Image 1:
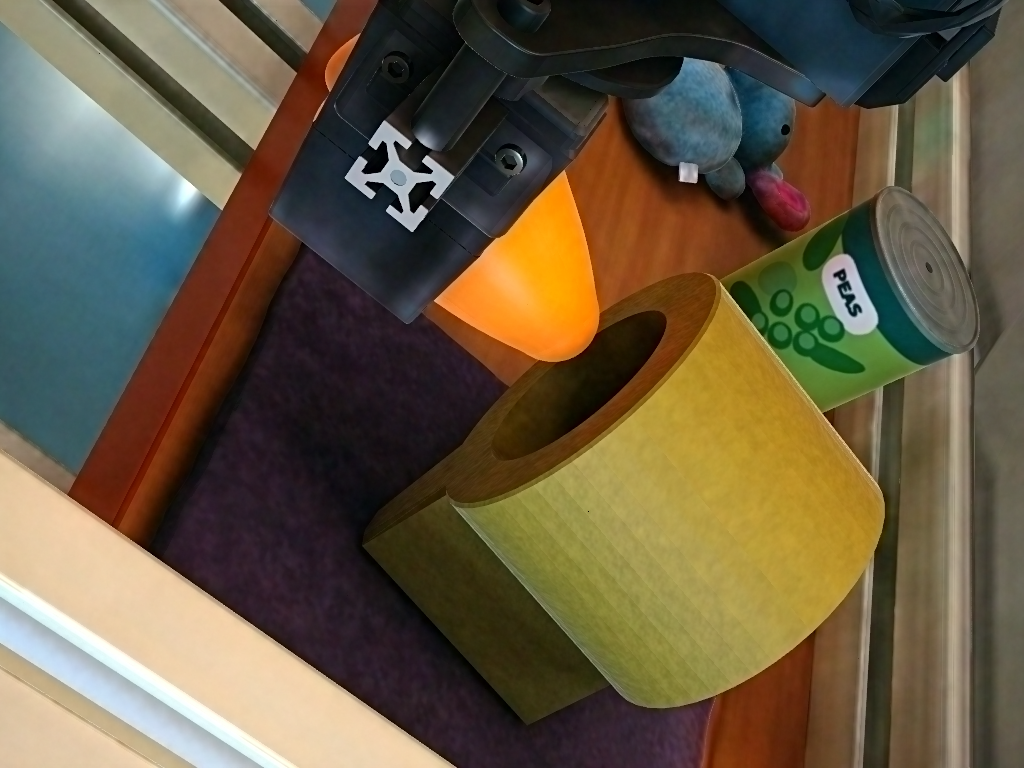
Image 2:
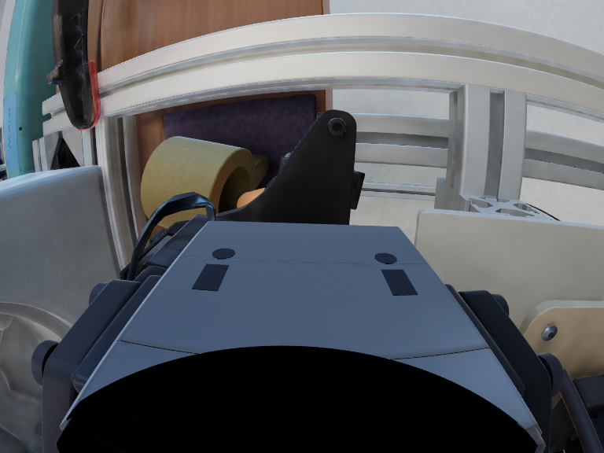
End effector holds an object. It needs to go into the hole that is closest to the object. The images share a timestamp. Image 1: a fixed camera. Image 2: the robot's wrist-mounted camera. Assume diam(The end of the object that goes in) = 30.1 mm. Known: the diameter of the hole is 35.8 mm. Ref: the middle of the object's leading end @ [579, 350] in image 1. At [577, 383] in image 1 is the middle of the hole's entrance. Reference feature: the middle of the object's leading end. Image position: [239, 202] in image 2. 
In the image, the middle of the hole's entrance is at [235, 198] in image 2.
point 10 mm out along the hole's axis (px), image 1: [538, 337]
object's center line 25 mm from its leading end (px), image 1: [486, 228]
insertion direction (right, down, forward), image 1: [0.63, 0.74, 0.25]
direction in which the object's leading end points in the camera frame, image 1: [0.58, 0.73, 0.35]
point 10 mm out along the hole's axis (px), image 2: [251, 202]
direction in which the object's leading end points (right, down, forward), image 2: [-0.93, -0.24, 0.29]
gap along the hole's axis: 4.8 mm
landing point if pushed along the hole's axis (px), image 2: [231, 200]
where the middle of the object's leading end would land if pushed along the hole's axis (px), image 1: [597, 372]
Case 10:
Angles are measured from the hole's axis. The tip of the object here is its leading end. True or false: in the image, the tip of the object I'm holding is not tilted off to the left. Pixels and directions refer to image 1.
False
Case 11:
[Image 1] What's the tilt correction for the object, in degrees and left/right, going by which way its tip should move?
2.0° right
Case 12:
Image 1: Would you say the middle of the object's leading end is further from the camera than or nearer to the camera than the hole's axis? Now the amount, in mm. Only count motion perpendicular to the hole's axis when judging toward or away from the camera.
2.5 mm nearer
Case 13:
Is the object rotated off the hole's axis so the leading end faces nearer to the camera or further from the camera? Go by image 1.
further
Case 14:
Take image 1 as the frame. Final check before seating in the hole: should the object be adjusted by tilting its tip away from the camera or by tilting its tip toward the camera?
It should be adjusted by tilting its tip 5.9° toward the camera.
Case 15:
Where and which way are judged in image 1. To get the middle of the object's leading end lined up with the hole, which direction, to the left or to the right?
left
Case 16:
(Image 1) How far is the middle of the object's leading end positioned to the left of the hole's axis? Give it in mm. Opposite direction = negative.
-3.7
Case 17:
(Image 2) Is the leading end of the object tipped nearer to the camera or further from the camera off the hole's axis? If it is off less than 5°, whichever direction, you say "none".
further
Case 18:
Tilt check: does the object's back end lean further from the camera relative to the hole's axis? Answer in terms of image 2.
no
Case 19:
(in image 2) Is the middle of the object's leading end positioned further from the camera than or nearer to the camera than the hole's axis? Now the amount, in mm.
4.1 mm nearer
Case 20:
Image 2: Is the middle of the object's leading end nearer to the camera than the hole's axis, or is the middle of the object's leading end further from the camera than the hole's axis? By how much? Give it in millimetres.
4.1 mm nearer
